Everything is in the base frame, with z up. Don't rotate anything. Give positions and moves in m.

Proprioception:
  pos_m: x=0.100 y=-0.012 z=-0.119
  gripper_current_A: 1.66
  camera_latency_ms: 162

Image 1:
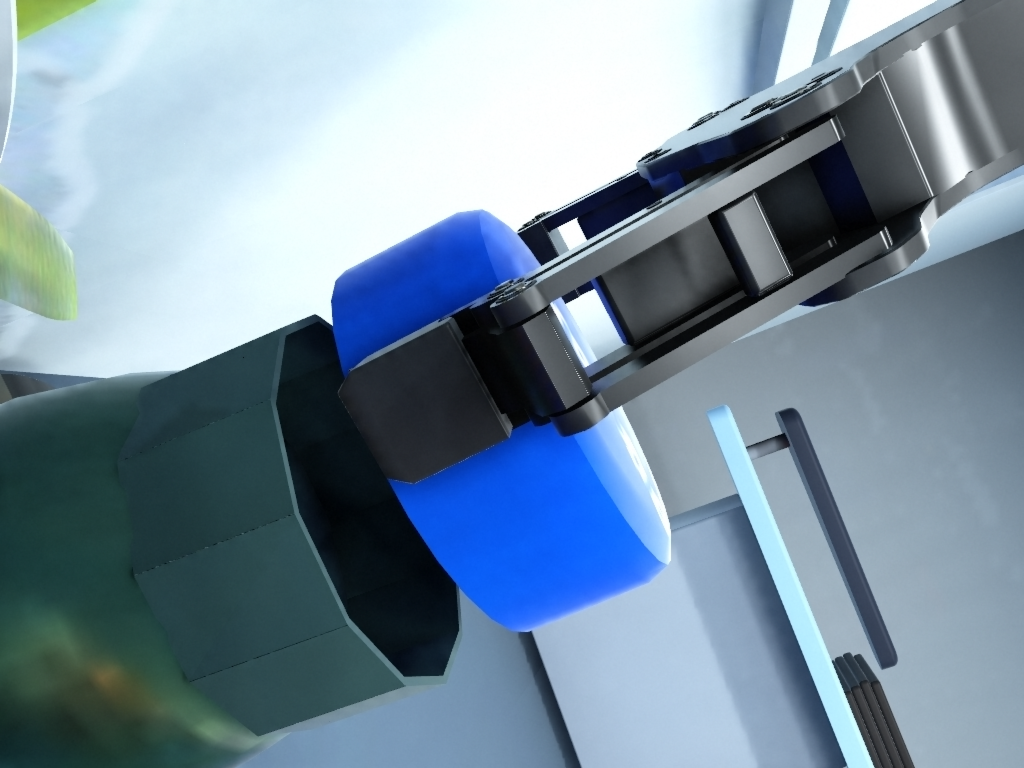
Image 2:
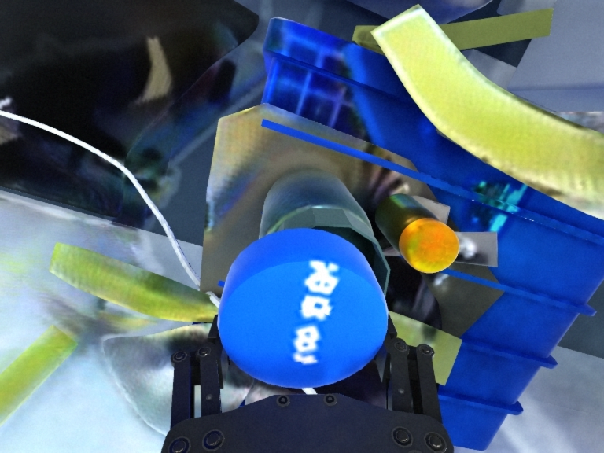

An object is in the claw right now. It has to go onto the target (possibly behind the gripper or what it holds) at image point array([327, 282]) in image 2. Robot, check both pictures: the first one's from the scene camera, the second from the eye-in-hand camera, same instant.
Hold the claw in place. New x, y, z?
x=0.100 y=-0.012 z=-0.119

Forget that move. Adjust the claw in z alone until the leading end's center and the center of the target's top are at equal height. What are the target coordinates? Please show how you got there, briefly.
Now at x=0.100 y=-0.012 z=-0.119
Move by x=0.000 y=0.000 z=-0.010
x: 0.100 + 0.000 = 0.100
y: -0.012 + 0.000 = -0.012
z: -0.119 - 0.010 = -0.129
So: x=0.100 y=-0.012 z=-0.129
